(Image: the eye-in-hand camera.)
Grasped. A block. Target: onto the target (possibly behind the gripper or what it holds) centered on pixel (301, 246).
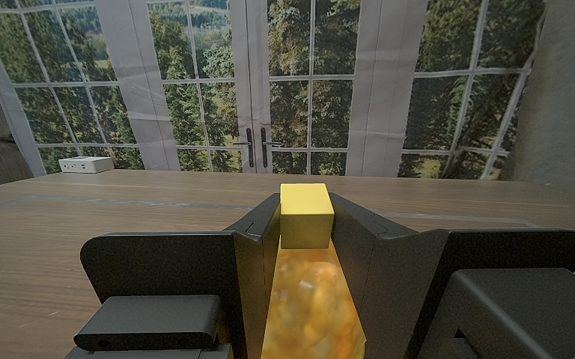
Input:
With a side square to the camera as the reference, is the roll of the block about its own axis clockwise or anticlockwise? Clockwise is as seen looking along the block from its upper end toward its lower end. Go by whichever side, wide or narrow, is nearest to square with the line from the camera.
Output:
anticlockwise
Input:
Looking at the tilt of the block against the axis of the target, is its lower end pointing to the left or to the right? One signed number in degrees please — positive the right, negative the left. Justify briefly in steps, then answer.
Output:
Lower end at [302, 231]
20 mm back along its center line: [304, 203]
If it were straight, that would be at [303, 198]
The difference has a component of 1.3 px to the right
At about 1.92 px/mm, that's 1.3 / 1.92 = 0.7 mm
Its upper end leans asin(0.7 / 20) = 2° that way, so its lower end points to the left
=> -2
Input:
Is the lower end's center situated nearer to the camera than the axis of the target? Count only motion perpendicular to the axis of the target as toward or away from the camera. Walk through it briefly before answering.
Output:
Lower end at [302, 231], target at [301, 246]
Gap along the axis ≈ 5.5 mm
Pushed straight on, it lands at [302, 239]
Its miss has a component of 6.2 px further from the camera
Scale that way ≈ 1.07 px/mm
Offset = 6.2 / 1.07 = 5.8 mm
=> no
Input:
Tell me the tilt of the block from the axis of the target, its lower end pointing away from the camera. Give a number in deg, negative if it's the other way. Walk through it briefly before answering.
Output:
If it were straight, the block would be seen about 58° from end-on
It's seen about 43° from end-on
Its upper end leans 58 - 43 = 15° nearer to the camera, so its lower end points further from the camera
=> 15
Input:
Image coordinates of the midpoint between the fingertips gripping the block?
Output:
[299, 201]
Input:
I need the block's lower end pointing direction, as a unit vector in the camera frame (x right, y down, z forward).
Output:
[0.00, 0.84, 0.54]
